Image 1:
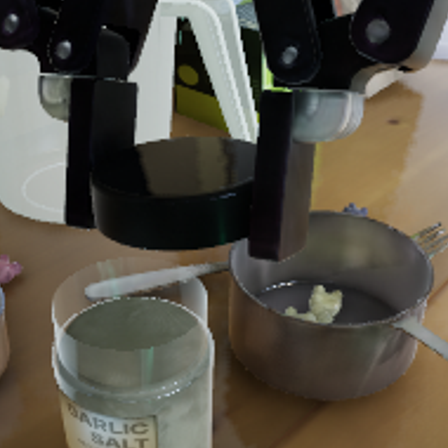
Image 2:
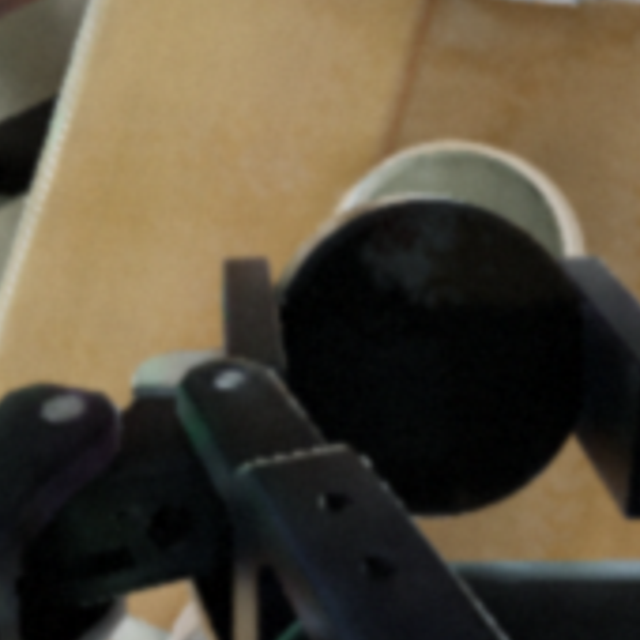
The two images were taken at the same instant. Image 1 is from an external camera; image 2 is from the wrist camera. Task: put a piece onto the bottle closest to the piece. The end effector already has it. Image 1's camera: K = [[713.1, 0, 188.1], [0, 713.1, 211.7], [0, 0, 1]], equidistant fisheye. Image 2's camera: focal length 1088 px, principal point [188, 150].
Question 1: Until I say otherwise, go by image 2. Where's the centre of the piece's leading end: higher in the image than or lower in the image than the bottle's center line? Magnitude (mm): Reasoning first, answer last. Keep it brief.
Leading end at [412, 343], bottle at [454, 258]
Gap along the axis ≈ 36.0 mm
Pushed straight on, it lands at [394, 321]
Its miss has a component of 63.0 px toward the bottom of the picture
Scale that way ≈ 5.5 px/mm
Offset = 63.0 / 5.5 = 11.5 mm
Answer: Lower, 11.5 mm
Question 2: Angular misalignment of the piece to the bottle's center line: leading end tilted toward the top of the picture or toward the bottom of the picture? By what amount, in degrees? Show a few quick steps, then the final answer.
Leading end at [412, 343]
10 mm back along its center line: [427, 356]
If it were straight, that would be at [419, 351]
The difference has a component of 4.9 px toward the bottom of the picture
At about 7.15 px/mm, that's 4.9 / 7.15 = 0.7 mm
Its tail end leans asin(0.7 / 10) = 4° that way, so its leading end points toward the top of the picture
Answer: Up, 4°
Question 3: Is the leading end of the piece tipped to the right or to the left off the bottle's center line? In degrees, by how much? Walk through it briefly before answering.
Leading end at [412, 343]
10 mm back along its center line: [427, 356]
If it were straight, that would be at [419, 351]
The difference has a component of 7.9 px to the right
At about 7.21 px/mm, that's 7.9 / 7.21 = 1.1 mm
Its tail end leans asin(1.1 / 10) = 6° that way, so its leading end points to the left
Answer: Left, 6°
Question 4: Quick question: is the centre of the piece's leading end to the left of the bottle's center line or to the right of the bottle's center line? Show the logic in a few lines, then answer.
Leading end at [412, 343], bottle at [454, 258]
Gap along the axis ≈ 36.0 mm
Pushed straight on, it lands at [394, 321]
Its miss has a component of 60.9 px to the left
Scale that way ≈ 5.56 px/mm
Offset = 60.9 / 5.56 = 11.0 mm
Answer: Left
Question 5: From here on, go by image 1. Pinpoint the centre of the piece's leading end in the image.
[186, 210]
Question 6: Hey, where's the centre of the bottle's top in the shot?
[132, 338]
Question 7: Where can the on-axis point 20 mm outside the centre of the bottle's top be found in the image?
[127, 277]
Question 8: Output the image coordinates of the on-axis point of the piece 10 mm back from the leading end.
[183, 172]
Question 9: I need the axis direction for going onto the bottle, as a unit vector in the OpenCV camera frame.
[0.01, 0.87, 0.49]
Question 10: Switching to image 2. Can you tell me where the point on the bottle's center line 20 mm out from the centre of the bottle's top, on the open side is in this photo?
[470, 263]
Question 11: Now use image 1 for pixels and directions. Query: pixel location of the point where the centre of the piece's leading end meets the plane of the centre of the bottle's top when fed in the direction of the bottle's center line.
[188, 326]
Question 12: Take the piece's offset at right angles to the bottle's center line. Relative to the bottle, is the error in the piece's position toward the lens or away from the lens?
Away from the lens
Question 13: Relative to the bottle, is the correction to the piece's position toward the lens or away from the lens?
Toward the lens
